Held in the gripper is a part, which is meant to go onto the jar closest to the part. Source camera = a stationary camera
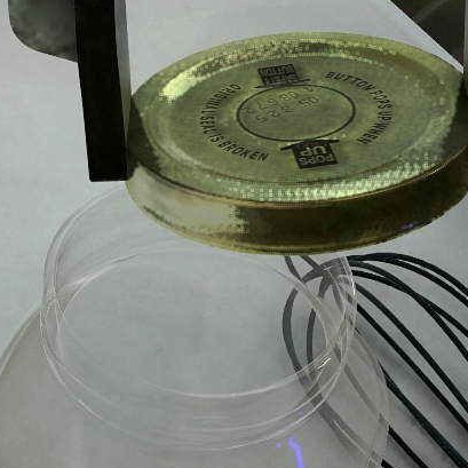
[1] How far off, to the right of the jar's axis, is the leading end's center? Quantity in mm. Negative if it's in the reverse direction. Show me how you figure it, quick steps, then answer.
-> Leading end at (299, 160), jar at (200, 276)
Gap along the axis ≈ 19.1 mm
Pushed straight on, it lands at (286, 231)
Its miss has a component of 78.6 px to the right
Scale that way ≈ 5.22 px/mm
Offset = 78.6 / 5.22 = 15.1 mm
Answer: 15.1
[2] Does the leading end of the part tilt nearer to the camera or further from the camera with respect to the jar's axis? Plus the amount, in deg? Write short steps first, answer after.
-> If it were straight, the part would be seen about 47° from end-on
It's seen about 60° from end-on
Its back end leans 60 - 47 = 13° further from the camera, so its leading end points nearer to the camera
Answer: nearer, 13°
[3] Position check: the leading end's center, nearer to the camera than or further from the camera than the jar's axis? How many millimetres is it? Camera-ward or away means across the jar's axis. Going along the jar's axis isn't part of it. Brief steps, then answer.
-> Leading end at (299, 160), jar at (200, 276)
Gap along the axis ≈ 19.1 mm
Pushed straight on, it lands at (286, 231)
Its miss has a component of 56.8 px further from the camera
Scale that way ≈ 3.73 px/mm
Offset = 56.8 / 3.73 = 15.2 mm
Answer: further, 15.2 mm
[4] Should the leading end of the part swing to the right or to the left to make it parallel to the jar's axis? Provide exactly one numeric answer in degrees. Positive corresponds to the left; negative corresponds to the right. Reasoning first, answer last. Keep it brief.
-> Leading end at (299, 160)
10 mm back along its center line: (297, 113)
If it were straight, that would be at (306, 120)
The difference has a component of 9.4 px to the left
At about 5.52 px/mm, that's 9.4 / 5.52 = 1.7 mm
Its back end leans asin(1.7 / 10) = 10° that way, so its leading end points to the right
Answer: 10
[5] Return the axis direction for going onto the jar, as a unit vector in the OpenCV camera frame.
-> [-0.01, 0.66, 0.75]
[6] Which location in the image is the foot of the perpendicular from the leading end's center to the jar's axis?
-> (209, 205)
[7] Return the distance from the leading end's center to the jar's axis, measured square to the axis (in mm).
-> 21.4 mm
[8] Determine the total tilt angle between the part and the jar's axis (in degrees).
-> 16°
